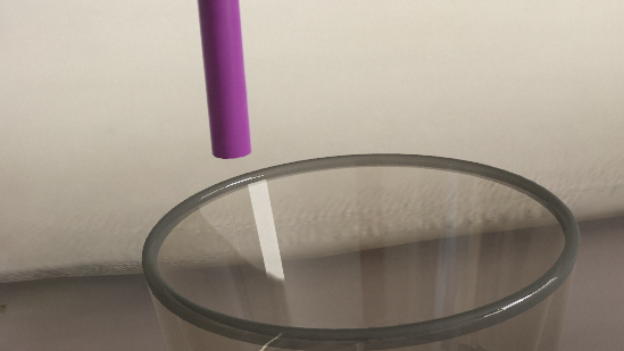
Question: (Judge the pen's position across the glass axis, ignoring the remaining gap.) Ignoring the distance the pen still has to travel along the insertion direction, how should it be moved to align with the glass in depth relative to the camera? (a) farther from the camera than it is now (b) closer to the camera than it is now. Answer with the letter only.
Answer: b
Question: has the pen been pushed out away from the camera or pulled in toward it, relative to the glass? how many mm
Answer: pushed out away from the camera, 15.8 mm
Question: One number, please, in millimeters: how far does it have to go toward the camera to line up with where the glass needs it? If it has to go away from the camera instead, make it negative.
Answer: +15.8 mm
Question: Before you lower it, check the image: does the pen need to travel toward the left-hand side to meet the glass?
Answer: No
